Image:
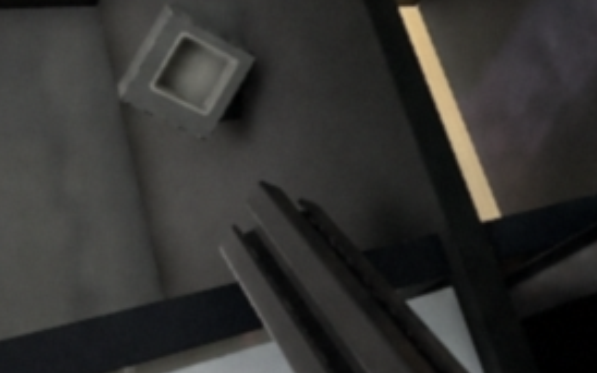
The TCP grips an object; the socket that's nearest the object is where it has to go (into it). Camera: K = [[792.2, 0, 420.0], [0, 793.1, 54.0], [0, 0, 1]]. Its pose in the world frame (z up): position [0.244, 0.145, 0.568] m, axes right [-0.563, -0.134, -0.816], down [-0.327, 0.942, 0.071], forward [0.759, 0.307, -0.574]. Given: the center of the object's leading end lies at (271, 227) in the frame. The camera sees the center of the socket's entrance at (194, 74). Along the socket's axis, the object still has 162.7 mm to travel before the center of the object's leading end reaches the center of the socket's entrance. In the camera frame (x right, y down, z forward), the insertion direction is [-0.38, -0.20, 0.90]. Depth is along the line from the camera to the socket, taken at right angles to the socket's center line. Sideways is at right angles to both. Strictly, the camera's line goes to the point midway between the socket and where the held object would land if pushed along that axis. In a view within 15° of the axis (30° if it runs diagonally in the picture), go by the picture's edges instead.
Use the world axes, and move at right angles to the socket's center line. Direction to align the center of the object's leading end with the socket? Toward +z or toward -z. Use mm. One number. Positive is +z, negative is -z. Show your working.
Move to the right ≈ 1.4 mm, along [-0.14, -0.46, -0.88]
Move away from the viewer ≈ -12.6 mm, along [-0.22, 0.88, -0.43]
z: 1.4 × -0.88 + -12.6 × -0.43 = 4.2 mm
Answer: 4.2
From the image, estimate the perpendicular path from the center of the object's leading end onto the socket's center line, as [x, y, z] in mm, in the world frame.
[2.6, -11.8, 4.1]
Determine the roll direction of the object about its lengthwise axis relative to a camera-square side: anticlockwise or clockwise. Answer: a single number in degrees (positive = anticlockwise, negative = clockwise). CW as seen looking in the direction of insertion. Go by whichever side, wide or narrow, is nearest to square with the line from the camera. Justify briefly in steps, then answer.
Across its leading end, its midline runs from (250, 261) to (291, 193)
Square to the camera, that would run from (238, 252) to (303, 202)
So it's rolled about 26° anticlockwise
Answer: 26
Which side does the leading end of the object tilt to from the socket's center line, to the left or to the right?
left
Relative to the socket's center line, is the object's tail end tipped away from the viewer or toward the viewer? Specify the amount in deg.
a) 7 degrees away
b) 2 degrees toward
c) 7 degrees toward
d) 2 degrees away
a
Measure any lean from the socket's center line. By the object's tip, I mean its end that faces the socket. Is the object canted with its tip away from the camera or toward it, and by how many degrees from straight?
Tip toward the camera, 7°
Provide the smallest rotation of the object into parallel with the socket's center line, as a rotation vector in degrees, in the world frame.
[0, 7, 4]
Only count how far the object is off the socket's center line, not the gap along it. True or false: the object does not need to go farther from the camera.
True
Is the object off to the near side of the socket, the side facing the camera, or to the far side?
far
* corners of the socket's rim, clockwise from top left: (183, 34), (235, 62), (206, 112), (152, 86)
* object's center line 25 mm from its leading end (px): (299, 265)
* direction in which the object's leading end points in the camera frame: [-0.49, -0.27, 0.83]
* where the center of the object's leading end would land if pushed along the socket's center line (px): (203, 97)
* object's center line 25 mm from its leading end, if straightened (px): (289, 262)
